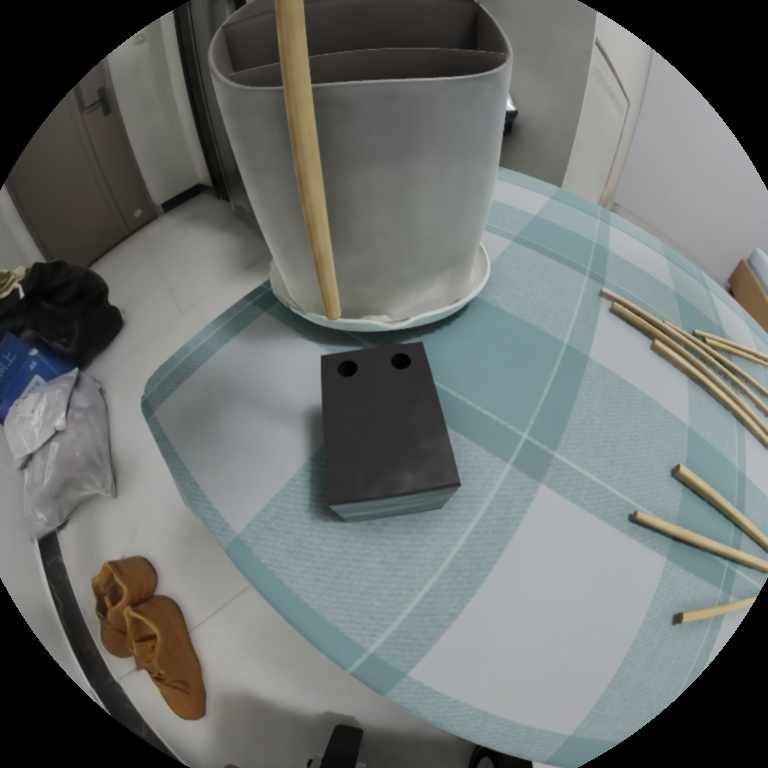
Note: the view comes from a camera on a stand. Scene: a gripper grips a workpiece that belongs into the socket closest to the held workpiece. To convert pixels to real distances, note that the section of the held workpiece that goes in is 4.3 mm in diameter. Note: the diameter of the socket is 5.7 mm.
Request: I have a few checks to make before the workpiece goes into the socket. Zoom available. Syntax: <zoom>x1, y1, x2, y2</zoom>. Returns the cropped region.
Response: <zoom>200, 180, 440, 420</zoom>
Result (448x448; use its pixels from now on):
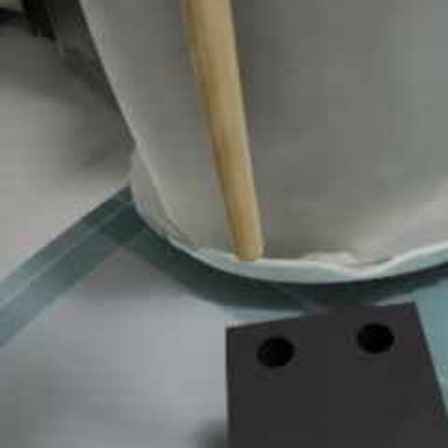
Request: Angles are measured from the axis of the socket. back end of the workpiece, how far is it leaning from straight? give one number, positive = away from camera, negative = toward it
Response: +12°
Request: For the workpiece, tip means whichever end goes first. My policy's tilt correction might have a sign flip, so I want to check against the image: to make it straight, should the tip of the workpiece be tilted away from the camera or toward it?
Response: The tip should be tilted away from the camera.
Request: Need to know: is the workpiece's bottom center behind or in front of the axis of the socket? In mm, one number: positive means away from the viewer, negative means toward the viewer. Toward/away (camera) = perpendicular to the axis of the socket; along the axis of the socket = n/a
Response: -2
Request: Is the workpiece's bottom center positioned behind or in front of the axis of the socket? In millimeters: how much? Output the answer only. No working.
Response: in front, 2 mm
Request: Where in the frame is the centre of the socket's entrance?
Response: [275, 351]
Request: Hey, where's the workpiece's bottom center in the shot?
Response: [250, 258]
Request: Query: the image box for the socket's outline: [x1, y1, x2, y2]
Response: [256, 336, 294, 367]
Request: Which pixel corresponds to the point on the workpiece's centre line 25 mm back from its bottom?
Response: [213, 49]
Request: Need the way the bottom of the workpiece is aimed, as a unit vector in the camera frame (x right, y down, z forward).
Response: [0.07, 0.72, 0.70]
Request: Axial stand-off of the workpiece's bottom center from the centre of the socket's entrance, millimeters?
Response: 21 mm
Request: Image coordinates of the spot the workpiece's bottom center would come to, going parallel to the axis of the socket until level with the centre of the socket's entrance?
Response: [274, 360]
